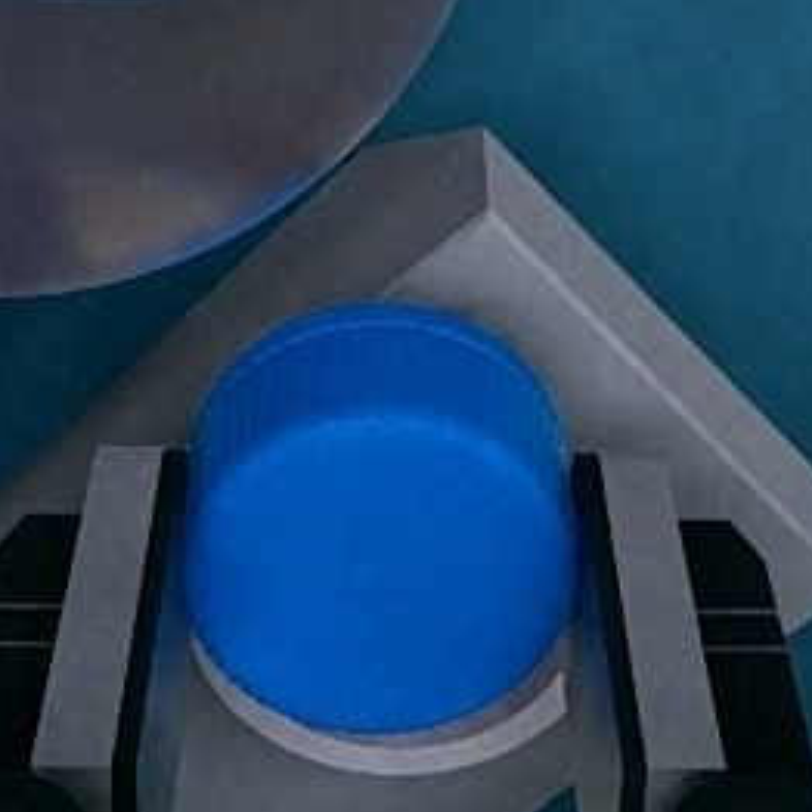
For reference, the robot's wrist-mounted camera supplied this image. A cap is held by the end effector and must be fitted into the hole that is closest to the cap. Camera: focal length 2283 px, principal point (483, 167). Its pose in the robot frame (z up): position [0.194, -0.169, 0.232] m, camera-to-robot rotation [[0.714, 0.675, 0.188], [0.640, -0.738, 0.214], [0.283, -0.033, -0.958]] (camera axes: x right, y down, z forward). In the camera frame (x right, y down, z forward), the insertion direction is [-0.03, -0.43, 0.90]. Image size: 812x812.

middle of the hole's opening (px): (401, 604)
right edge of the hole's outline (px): (583, 605)
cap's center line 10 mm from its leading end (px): (379, 535)
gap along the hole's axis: 4.0 mm
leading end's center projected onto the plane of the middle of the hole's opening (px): (378, 438)
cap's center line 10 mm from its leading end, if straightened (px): (376, 535)

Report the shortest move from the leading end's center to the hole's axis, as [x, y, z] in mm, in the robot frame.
[12.9, -8.7, -7.1]

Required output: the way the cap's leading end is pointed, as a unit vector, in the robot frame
[-0.16, 0.48, -0.86]

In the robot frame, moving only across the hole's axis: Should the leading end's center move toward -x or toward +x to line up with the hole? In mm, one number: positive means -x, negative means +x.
-12.9

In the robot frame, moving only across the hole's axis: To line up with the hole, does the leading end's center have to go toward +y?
no

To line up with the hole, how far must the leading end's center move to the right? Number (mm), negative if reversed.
2.1

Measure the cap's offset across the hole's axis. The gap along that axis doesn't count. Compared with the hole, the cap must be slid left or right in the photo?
Right

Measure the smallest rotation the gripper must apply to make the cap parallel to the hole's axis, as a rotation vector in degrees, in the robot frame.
[1, -1, -1]

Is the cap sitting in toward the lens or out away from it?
in

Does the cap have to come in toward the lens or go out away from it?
out
